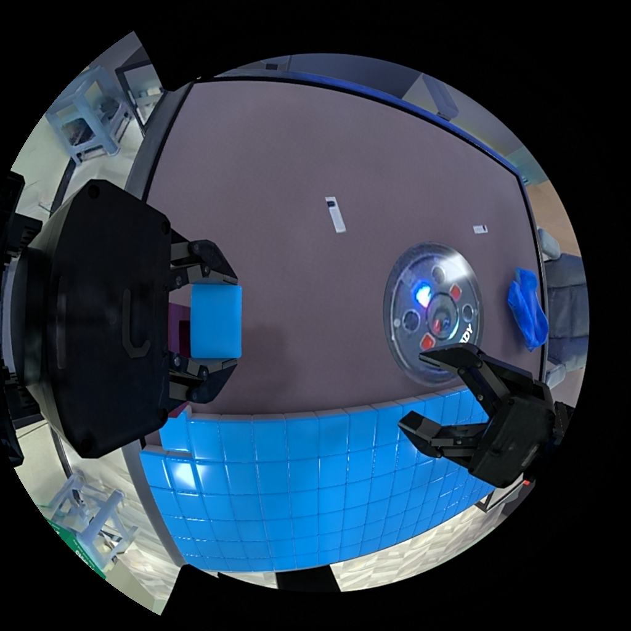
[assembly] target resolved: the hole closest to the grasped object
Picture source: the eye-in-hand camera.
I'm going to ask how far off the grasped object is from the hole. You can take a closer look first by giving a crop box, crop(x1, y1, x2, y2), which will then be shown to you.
crop(40, 230, 300, 490)
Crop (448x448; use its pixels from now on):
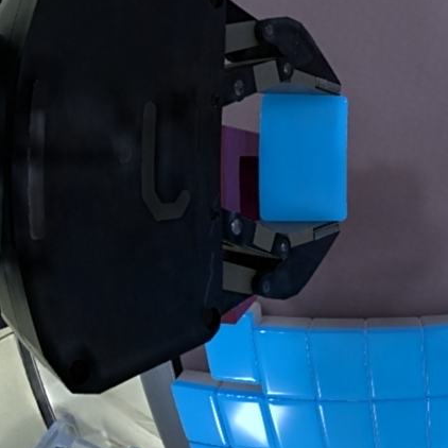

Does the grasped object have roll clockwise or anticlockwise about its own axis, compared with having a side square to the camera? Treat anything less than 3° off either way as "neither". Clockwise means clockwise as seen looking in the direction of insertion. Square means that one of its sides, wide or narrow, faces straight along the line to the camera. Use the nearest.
neither

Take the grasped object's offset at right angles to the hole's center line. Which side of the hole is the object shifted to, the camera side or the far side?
The camera side, 2.6 mm.

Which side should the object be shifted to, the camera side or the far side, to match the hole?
The far side, 2.6 mm.

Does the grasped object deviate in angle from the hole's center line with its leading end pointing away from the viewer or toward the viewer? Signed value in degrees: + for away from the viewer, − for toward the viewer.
-7

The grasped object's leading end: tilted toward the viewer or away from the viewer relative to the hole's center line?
toward

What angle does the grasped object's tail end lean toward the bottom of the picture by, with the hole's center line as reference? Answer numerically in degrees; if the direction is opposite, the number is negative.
0

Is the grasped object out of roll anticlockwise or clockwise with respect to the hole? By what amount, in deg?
0°

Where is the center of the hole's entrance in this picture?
(251, 216)

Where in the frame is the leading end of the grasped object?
(264, 157)

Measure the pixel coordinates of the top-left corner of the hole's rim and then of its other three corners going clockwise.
(239, 155), (259, 156), (263, 267), (245, 284)

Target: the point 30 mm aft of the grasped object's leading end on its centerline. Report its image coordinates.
(330, 158)

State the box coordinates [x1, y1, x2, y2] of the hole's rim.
[239, 155, 263, 284]

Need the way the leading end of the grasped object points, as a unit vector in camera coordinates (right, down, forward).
[-0.94, -0.02, -0.35]

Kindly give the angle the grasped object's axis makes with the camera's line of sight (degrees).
80°

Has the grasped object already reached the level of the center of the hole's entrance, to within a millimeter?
no

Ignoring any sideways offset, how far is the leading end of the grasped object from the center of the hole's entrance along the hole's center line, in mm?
7.0 mm

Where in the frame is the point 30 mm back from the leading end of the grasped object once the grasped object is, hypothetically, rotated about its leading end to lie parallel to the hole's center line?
(330, 157)

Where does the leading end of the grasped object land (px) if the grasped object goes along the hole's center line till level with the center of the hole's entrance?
(249, 157)

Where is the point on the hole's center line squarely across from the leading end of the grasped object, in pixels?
(265, 217)

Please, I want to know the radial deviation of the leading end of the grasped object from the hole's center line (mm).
26.1 mm
